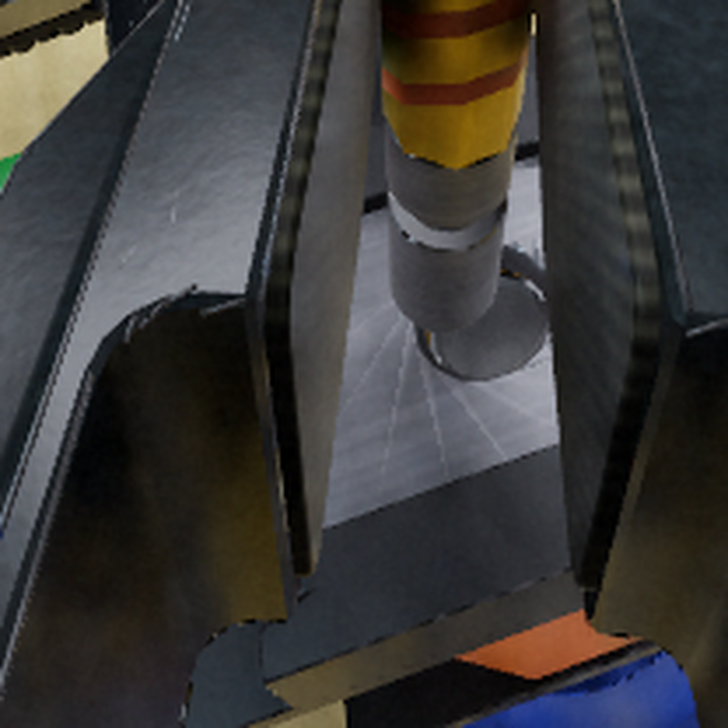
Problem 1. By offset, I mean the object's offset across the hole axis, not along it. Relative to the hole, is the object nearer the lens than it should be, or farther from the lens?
Nearer
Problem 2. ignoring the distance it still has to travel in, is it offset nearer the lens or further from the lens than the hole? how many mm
nearer the lens, 1 mm
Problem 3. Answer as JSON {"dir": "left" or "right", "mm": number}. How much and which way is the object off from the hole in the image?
{"dir": "left", "mm": 3}
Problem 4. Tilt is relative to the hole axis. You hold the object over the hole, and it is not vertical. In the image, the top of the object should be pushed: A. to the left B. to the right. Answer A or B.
A
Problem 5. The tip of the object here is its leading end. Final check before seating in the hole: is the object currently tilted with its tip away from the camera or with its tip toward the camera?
It is tilted with its tip 7.8° away from the camera.
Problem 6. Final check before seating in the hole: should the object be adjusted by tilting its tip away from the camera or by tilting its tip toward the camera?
It should be adjusted by tilting its tip 7.8° toward the camera.
